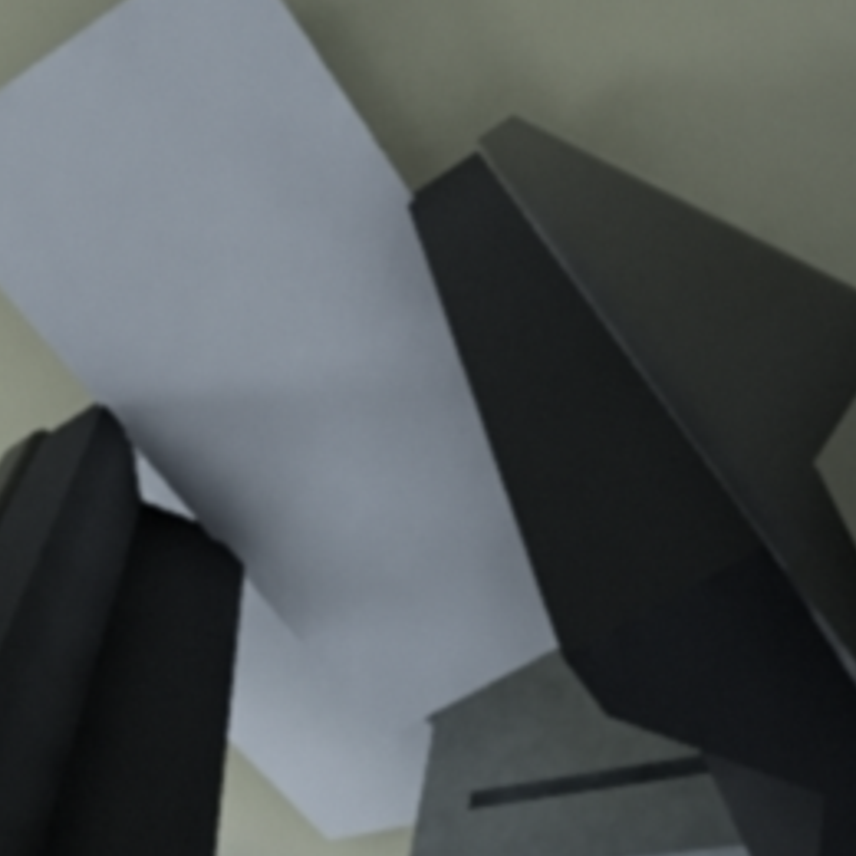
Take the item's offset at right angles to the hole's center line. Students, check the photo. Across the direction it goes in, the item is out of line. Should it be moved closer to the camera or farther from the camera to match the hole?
Closer
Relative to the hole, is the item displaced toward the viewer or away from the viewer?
Away from the viewer
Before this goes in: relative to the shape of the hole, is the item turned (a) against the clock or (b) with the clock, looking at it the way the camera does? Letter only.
a
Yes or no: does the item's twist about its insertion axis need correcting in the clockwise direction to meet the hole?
Yes
